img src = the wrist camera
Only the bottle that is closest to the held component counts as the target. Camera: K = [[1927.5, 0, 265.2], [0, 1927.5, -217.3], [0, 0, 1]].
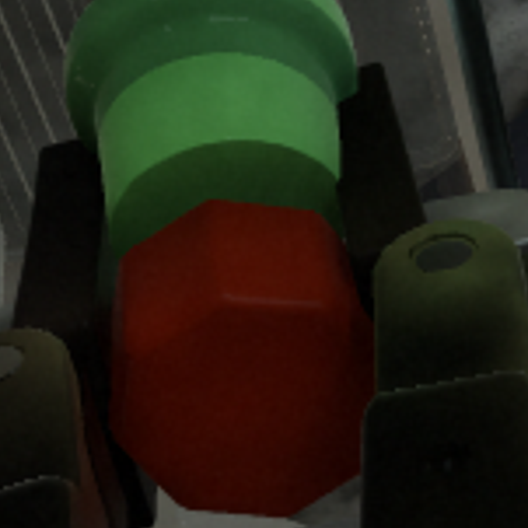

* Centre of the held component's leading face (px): (242, 314)
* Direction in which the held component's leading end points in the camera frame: [-0.08, -0.35, 0.93]
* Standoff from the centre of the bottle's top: 6.4 mm
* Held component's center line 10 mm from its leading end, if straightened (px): (254, 409)
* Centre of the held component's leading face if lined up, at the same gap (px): (237, 282)
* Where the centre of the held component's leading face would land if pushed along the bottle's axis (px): (235, 258)
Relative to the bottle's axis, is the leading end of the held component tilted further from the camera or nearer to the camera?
Further
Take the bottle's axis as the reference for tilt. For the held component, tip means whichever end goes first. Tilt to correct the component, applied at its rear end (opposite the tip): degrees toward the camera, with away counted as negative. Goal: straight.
-15°
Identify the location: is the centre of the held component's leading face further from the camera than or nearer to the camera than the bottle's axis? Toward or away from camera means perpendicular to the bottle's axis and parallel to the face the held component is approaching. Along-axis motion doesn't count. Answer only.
Further
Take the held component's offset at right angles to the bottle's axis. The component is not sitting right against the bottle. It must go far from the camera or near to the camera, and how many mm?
Near to the camera, by 4.3 mm.
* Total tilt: 15 deg
